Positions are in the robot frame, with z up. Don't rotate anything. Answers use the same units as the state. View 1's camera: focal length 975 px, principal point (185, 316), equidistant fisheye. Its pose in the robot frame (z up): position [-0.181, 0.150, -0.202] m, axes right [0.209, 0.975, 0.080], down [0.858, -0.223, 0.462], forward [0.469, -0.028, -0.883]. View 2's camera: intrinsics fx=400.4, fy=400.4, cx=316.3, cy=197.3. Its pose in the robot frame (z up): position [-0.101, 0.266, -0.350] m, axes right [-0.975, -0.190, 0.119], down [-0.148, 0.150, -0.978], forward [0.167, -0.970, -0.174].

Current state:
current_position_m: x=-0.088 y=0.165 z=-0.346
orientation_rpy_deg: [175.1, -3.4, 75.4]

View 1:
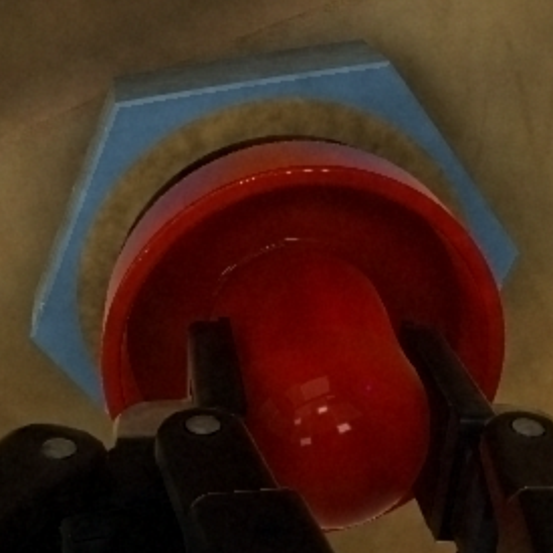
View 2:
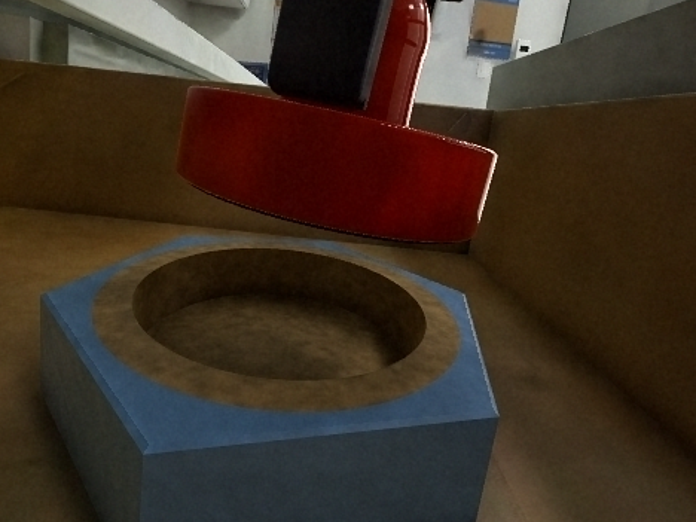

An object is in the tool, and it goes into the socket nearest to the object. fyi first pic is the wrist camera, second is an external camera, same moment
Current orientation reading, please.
[175.1, -3.4, 75.4]
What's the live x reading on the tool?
-0.088
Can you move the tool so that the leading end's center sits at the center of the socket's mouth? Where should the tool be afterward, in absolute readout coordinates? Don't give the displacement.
x=-0.080 y=0.166 z=-0.373
